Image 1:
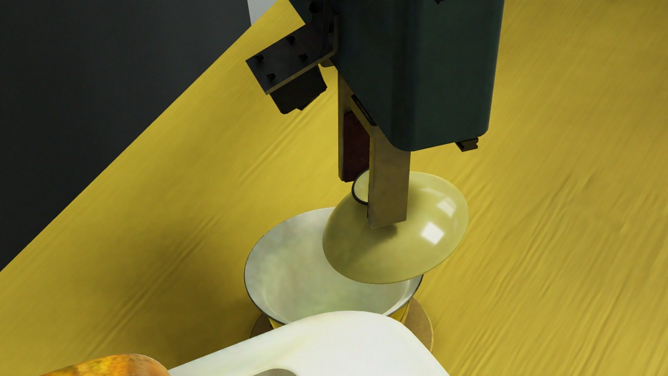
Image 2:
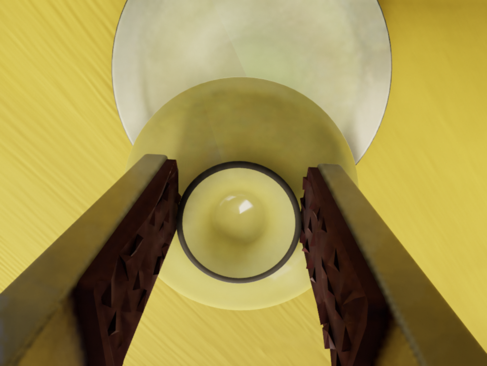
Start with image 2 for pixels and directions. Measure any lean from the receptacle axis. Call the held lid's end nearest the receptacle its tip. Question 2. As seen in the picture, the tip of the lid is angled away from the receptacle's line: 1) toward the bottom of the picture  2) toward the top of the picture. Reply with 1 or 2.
1

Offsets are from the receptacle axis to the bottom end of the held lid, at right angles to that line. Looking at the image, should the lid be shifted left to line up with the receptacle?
No

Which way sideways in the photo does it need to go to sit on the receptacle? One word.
right

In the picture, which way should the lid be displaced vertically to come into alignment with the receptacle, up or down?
Up

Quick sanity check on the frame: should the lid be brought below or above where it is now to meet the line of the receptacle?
Above

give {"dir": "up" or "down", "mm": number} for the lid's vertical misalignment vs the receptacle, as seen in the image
{"dir": "down", "mm": 33.3}
